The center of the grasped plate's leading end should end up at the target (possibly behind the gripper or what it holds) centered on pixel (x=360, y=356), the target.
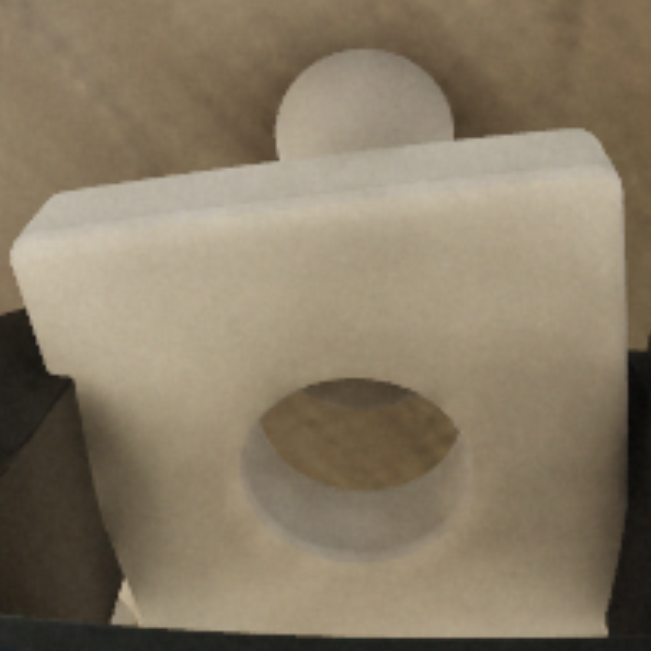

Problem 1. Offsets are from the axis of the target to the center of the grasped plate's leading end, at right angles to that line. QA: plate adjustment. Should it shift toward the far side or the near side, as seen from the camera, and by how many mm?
Near side, 4.3 mm
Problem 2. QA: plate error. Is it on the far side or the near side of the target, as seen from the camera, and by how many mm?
Far side, 4.3 mm
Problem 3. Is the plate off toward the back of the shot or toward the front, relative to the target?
Toward the back
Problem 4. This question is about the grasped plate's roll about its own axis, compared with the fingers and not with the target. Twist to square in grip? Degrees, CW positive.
+8.6°
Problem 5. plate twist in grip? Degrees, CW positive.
-8.6°
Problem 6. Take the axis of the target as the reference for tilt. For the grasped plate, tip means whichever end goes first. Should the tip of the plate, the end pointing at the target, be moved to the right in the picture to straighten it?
No
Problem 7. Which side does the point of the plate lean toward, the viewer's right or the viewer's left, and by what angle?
The viewer's right, 1.5°
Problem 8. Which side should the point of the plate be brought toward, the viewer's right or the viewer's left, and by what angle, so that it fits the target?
The viewer's left, 1.5°
